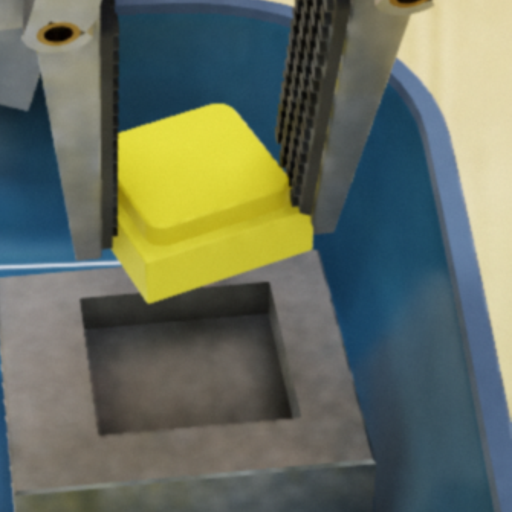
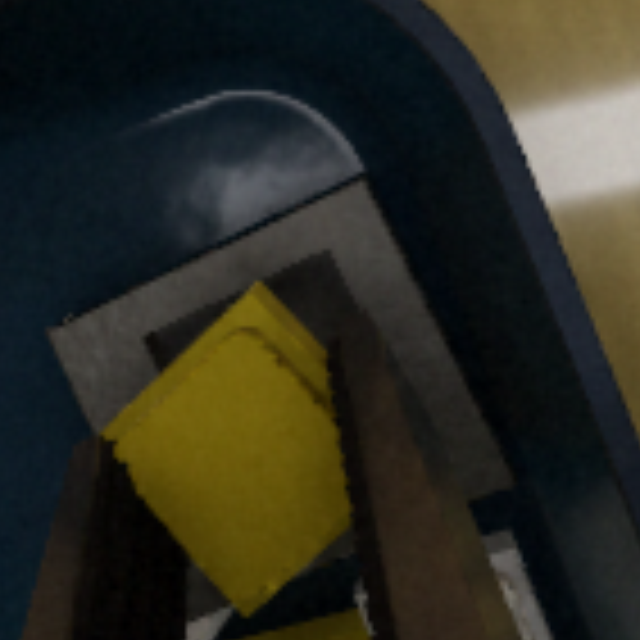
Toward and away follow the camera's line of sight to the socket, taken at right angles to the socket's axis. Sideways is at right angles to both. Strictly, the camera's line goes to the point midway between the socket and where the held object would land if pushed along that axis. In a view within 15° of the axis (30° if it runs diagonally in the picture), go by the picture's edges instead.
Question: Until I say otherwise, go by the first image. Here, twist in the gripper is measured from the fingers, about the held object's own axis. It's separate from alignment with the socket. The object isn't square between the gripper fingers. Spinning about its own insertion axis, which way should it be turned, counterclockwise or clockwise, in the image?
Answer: clockwise
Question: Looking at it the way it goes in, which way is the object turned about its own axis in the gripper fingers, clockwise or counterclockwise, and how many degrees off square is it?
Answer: 17° counterclockwise
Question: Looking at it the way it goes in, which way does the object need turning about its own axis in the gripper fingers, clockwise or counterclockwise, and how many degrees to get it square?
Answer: 17° clockwise
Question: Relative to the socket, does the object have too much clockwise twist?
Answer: No.
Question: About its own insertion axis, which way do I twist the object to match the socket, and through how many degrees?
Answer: Clockwise, through 18 degrees.
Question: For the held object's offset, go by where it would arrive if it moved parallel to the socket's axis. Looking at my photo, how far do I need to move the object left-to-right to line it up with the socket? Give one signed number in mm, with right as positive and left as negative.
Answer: -1.0 mm
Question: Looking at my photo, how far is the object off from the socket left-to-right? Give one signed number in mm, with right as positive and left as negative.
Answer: +1.0 mm
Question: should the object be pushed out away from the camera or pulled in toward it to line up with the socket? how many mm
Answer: pulled in toward the camera, 1.4 mm
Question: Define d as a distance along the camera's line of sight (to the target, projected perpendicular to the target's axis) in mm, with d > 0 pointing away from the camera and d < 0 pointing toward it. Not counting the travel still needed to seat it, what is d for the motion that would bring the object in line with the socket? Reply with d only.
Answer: -1.4
